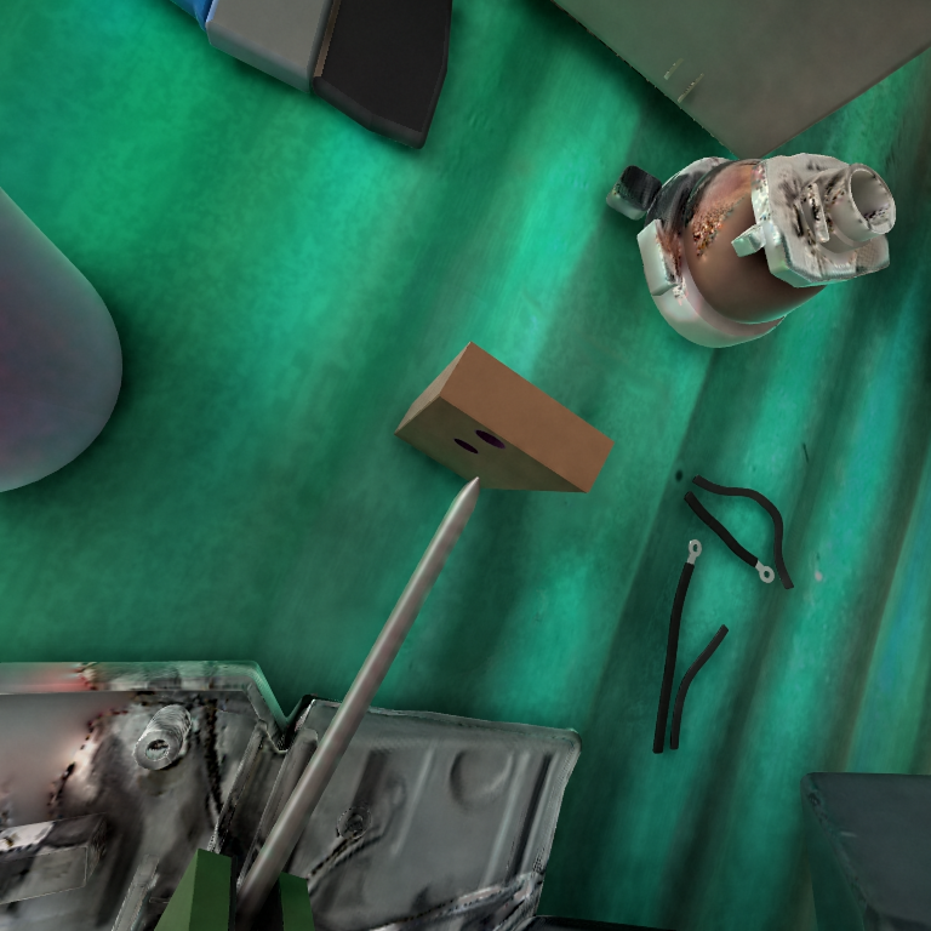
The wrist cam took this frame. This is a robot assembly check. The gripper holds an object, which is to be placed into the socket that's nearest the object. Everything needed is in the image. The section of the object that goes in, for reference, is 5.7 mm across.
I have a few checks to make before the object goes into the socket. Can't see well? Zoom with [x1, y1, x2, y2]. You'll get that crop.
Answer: [390, 350, 580, 540]
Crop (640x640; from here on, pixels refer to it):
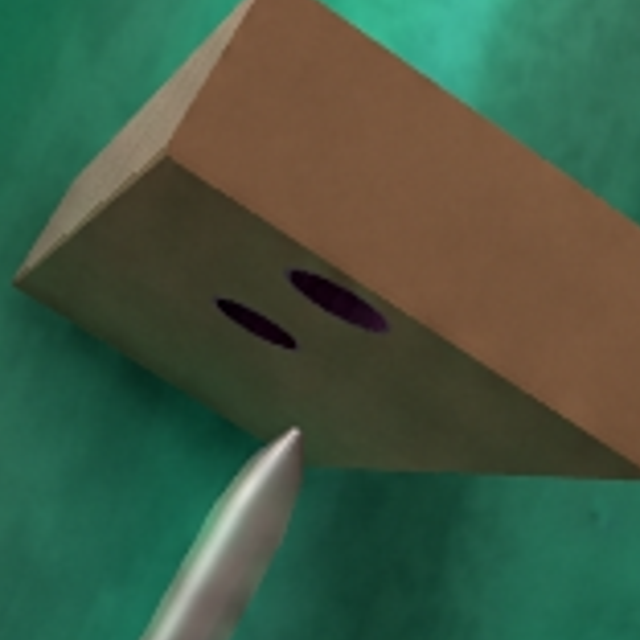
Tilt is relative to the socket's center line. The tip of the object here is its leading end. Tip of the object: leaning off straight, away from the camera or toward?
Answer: Away
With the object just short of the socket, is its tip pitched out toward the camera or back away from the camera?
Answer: Back away from the camera
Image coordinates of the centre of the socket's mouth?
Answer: (337, 301)
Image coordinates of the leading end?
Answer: (297, 432)
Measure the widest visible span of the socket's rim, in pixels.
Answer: 112
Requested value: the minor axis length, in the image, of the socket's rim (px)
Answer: 28
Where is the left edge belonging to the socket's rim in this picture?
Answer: (288, 273)
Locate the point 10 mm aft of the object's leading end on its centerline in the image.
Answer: (235, 545)
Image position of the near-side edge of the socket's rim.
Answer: (344, 288)
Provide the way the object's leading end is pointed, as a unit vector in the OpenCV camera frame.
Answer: [0.47, -0.84, 0.27]
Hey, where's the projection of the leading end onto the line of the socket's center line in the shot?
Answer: (271, 416)
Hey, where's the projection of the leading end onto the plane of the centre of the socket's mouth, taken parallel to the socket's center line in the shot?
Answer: (362, 317)
